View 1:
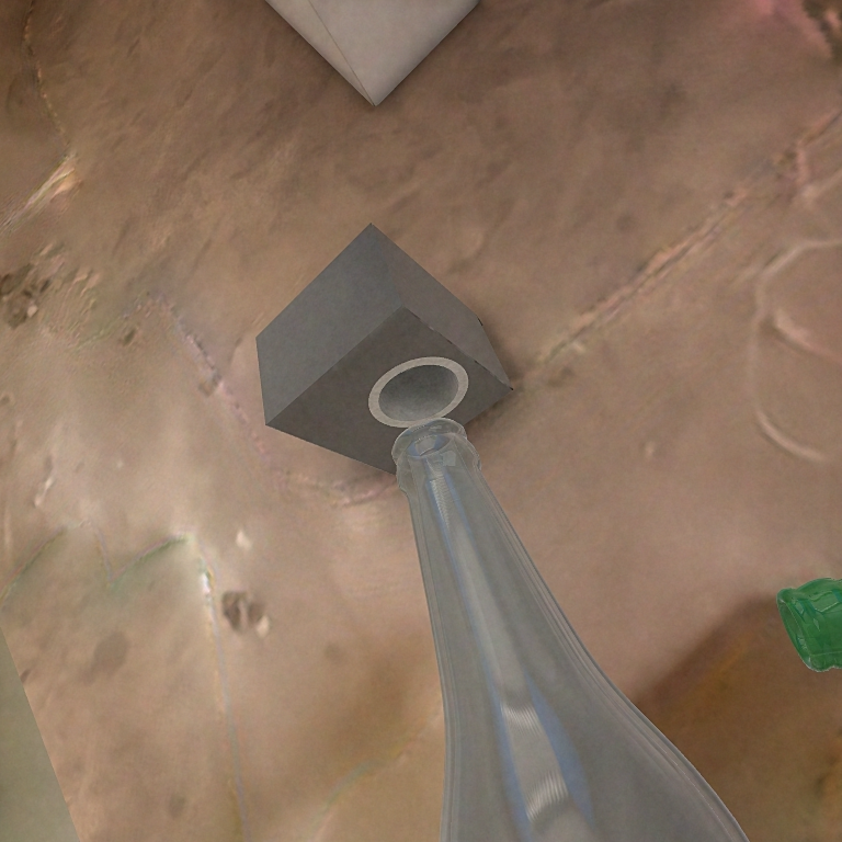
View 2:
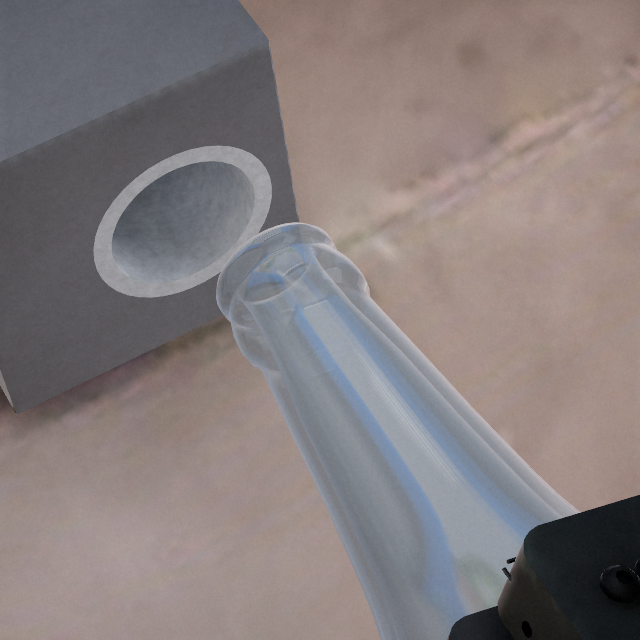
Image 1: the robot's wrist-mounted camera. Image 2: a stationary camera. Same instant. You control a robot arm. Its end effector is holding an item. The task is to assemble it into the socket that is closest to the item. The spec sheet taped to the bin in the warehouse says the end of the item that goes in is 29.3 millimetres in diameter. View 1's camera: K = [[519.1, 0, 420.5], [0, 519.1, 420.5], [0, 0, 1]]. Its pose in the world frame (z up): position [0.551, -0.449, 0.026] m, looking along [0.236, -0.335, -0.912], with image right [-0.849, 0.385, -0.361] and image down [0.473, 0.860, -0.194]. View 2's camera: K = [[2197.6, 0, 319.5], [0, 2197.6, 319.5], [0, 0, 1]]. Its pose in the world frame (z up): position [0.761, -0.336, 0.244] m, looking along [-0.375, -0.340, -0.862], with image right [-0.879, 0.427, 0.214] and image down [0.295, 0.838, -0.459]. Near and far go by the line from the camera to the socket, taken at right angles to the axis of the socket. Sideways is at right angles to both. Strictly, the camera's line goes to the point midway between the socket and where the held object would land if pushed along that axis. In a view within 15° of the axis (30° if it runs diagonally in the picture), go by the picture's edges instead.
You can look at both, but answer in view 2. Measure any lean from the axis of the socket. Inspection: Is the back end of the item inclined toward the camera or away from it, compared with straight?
The back end is inclined 3° away from the camera.

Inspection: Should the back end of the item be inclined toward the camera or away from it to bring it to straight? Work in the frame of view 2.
The back end should be inclined 3° toward the camera.

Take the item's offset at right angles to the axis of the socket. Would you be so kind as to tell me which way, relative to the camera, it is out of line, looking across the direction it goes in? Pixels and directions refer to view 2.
Toward the camera

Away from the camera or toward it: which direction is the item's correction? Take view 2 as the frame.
Away from the camera.

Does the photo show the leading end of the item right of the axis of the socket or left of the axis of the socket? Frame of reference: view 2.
right

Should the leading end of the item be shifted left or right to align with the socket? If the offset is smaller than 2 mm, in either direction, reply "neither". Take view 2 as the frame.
left
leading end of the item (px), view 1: (427, 439)
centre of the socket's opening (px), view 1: (419, 394)
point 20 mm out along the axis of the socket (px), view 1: (432, 431)
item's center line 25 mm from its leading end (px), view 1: (449, 499)
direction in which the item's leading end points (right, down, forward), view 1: [-0.29, -0.78, 0.55]
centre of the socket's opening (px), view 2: (184, 223)
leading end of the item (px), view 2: (270, 265)
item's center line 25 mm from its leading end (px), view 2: (327, 351)
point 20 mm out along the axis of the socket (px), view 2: (224, 282)
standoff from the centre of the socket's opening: 34.7 mm
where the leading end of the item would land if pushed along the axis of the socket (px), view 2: (196, 161)
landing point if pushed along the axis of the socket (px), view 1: (403, 370)

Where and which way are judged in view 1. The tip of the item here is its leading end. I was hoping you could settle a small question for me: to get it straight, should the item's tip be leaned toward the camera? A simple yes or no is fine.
No

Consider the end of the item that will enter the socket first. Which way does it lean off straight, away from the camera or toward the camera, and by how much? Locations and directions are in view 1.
Toward the camera, 3°

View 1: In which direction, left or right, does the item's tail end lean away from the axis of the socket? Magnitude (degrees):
right, 1 degree
